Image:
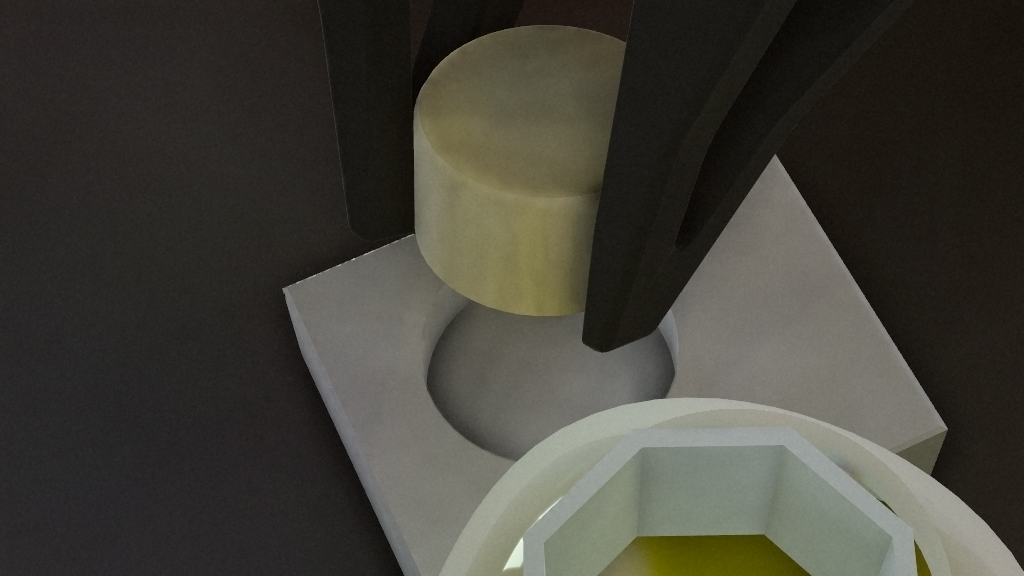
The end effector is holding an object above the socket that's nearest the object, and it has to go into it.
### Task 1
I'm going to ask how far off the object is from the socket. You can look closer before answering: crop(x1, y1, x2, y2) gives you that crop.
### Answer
crop(260, 0, 810, 550)
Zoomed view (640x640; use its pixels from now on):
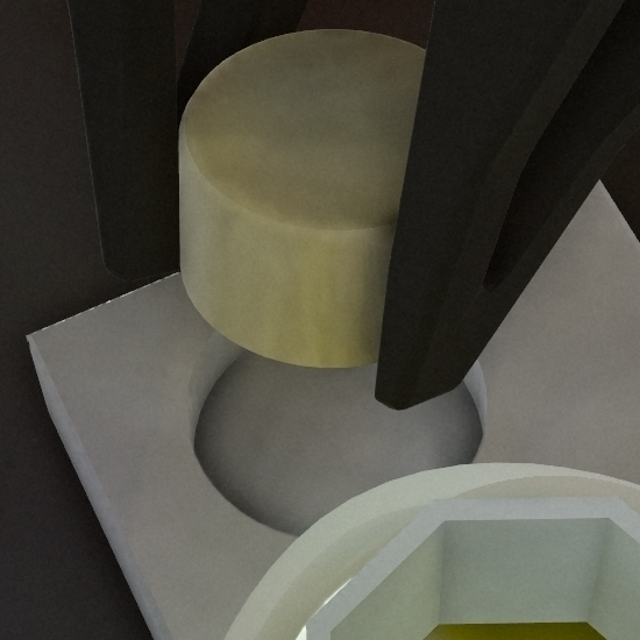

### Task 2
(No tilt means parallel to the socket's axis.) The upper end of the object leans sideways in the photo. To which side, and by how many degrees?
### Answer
Right, 3.7°

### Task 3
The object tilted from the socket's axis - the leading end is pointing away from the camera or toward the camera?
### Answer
toward

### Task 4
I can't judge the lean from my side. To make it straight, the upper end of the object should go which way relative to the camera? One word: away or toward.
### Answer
toward
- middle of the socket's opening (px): (336, 403)
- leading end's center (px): (329, 258)
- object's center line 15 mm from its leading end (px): (333, 161)
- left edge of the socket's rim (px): (185, 410)
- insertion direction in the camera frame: [0.04, 0.47, 0.88]
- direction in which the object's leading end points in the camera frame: [-0.02, 0.68, 0.73]
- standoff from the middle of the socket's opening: 36.4 mm
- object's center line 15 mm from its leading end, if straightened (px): (326, 189)
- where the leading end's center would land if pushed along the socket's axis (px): (336, 401)
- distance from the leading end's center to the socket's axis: 0.3 mm
